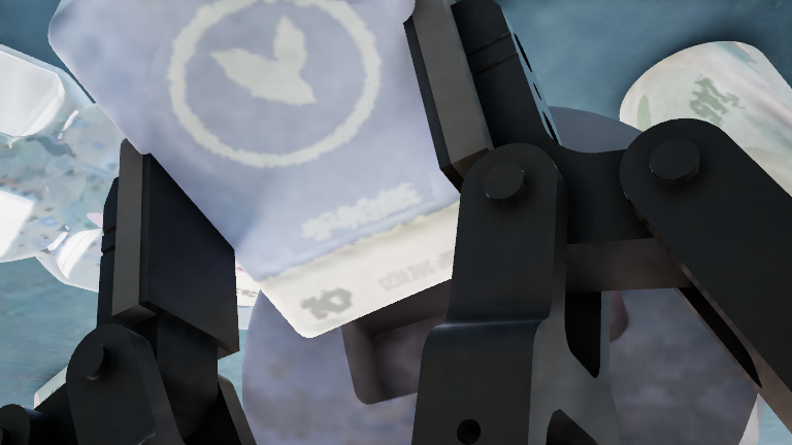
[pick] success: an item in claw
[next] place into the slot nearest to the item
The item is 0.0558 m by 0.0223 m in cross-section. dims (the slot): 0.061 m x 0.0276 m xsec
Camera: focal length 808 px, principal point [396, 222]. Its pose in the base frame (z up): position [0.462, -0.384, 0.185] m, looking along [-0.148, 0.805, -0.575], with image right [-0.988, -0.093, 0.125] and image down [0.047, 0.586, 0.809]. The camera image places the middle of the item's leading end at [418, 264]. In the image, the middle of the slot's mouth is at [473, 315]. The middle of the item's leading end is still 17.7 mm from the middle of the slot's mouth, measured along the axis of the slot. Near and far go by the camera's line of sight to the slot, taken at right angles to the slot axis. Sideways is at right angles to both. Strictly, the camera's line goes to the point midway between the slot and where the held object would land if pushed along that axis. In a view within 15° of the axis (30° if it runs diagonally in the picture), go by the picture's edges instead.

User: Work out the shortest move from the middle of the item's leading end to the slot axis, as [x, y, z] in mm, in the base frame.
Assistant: [-4.6, -2.3, 5.1]
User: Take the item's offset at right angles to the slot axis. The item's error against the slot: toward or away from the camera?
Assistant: Away
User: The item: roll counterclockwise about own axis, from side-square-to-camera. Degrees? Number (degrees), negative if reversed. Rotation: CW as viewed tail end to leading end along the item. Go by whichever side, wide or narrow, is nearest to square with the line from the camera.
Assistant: -21
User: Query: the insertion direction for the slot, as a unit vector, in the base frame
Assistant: [-0.45, 0.89, 0.00]
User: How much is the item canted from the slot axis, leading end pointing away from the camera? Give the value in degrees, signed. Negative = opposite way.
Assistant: -20
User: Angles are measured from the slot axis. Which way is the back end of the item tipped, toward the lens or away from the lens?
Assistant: Away from the lens
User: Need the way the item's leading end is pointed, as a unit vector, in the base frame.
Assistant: [-0.52, 0.79, 0.33]
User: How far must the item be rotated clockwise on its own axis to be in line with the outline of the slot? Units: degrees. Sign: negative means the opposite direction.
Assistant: 1
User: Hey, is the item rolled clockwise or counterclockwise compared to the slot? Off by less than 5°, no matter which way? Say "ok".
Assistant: ok
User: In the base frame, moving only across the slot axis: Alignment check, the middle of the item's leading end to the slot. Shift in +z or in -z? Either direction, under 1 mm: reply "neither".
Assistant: +z
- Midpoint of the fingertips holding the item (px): [305, 110]
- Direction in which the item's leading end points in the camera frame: [0.48, 0.70, 0.52]
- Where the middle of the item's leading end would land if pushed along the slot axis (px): [446, 301]
